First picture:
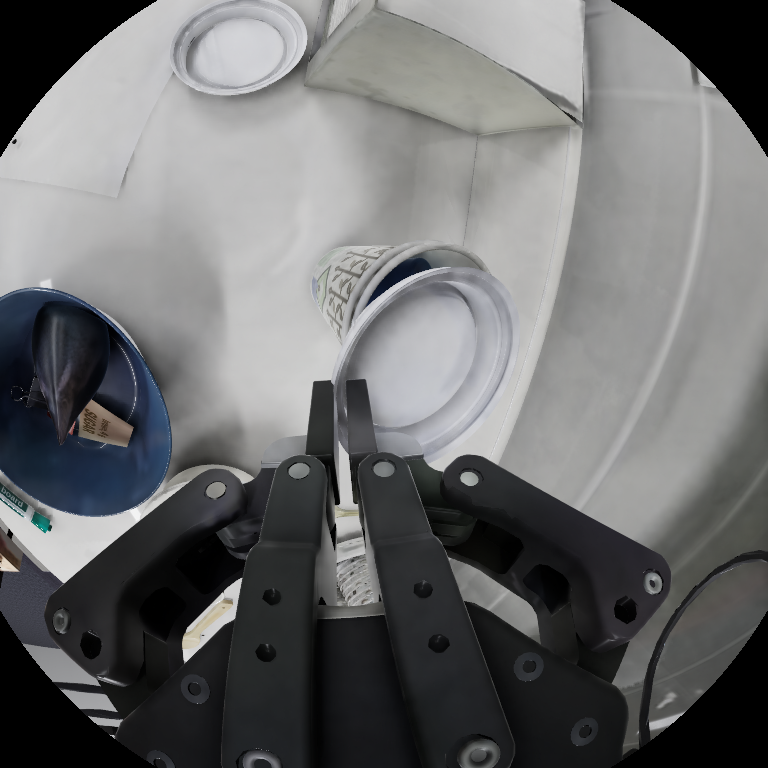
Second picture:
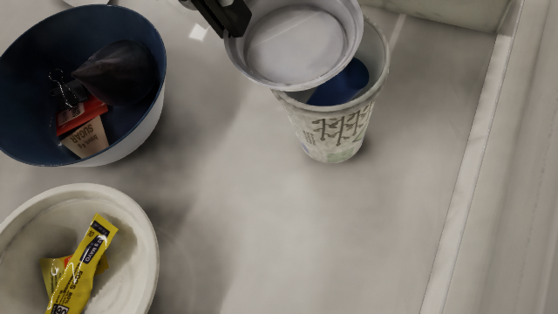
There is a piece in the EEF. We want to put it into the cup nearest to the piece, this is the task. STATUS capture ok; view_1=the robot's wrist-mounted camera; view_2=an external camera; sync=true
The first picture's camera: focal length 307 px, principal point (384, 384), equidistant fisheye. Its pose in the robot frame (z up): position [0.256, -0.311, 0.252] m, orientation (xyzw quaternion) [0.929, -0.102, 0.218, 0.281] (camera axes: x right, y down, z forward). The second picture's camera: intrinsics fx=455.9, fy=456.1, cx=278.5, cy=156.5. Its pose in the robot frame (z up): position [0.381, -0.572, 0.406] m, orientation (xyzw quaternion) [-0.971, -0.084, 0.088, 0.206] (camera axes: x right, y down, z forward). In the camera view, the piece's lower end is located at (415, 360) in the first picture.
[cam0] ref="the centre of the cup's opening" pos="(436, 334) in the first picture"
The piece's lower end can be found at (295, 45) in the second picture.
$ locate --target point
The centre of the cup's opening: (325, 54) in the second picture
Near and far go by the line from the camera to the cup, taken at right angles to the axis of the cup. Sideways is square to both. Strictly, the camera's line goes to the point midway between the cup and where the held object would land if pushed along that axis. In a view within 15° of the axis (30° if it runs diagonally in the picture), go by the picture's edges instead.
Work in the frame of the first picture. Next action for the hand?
Move the piece 15.7 mm up in the image and 12.5 mm farther from the camera. Then slide it straight in.
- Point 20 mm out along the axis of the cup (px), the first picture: (462, 350)
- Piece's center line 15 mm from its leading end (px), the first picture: (435, 377)
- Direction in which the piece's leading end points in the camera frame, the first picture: [-0.47, -0.49, 0.73]
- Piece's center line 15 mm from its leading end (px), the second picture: (293, 31)
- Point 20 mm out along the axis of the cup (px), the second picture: (323, 36)
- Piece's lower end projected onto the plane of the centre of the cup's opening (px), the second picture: (297, 56)
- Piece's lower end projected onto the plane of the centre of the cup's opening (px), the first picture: (401, 350)
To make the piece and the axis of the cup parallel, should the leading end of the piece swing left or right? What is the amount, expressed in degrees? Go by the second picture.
0.1° right
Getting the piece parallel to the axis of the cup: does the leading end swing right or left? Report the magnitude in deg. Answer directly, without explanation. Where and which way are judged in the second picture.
0.1° right
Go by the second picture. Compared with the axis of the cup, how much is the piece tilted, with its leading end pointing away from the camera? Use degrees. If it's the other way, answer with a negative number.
1.1
